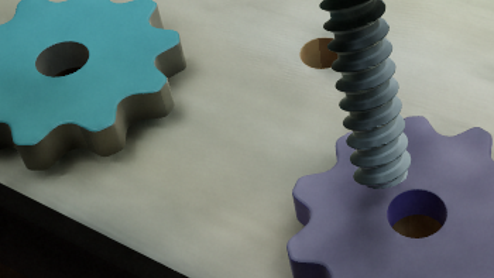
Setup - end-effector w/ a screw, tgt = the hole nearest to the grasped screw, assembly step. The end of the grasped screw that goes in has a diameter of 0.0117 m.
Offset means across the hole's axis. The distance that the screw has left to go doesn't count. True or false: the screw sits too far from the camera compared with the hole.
True
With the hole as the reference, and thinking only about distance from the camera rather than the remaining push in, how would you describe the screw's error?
Further from the camera than the target
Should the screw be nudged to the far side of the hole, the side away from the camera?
No
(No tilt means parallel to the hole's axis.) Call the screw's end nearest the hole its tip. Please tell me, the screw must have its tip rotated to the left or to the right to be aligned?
To the left.
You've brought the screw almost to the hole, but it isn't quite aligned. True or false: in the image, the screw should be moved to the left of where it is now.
False
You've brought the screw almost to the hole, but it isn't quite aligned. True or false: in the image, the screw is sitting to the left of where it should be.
True
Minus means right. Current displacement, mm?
6.8 mm
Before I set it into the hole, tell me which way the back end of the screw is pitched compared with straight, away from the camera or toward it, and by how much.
Away from the camera by 20°
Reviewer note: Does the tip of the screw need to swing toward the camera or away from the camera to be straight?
The tip needs to swing 20° away from the camera.
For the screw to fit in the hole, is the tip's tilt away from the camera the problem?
No
